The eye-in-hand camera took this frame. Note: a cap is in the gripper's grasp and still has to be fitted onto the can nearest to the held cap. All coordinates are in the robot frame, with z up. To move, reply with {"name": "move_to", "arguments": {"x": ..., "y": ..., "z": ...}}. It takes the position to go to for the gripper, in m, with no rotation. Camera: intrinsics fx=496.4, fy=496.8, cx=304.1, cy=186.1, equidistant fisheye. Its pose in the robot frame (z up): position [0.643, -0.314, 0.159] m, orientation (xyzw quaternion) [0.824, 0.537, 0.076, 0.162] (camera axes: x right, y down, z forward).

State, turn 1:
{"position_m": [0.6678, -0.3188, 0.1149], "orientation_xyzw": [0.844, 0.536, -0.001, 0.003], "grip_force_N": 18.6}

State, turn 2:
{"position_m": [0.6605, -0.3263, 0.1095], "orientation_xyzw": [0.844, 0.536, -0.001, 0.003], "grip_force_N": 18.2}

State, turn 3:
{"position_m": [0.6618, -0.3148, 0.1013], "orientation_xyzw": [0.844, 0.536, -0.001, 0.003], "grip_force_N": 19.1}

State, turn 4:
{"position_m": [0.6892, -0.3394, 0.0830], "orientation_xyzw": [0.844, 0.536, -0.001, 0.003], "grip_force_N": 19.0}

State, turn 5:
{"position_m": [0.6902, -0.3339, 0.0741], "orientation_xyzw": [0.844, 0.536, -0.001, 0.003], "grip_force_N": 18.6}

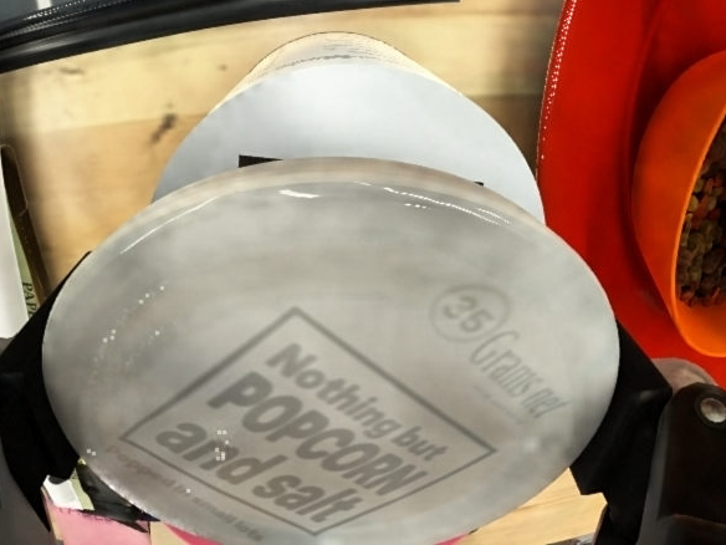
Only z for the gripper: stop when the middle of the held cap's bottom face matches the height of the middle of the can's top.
{"name": "move_to", "arguments": {"x": 0.6902, "y": -0.3339, "z": 0.0481}}
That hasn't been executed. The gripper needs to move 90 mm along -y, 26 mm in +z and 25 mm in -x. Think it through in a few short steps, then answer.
Now at [0.6902, -0.3339, 0.0741]
Move by [-0.0250, -0.0900, 0.0260]
x: 0.6902 - 0.0250 = 0.6652
y: -0.3339 - 0.0900 = -0.4239
z: 0.0741 + 0.0260 = 0.1001
Final answer: {"name": "move_to", "arguments": {"x": 0.6652, "y": -0.4239, "z": 0.1001}}
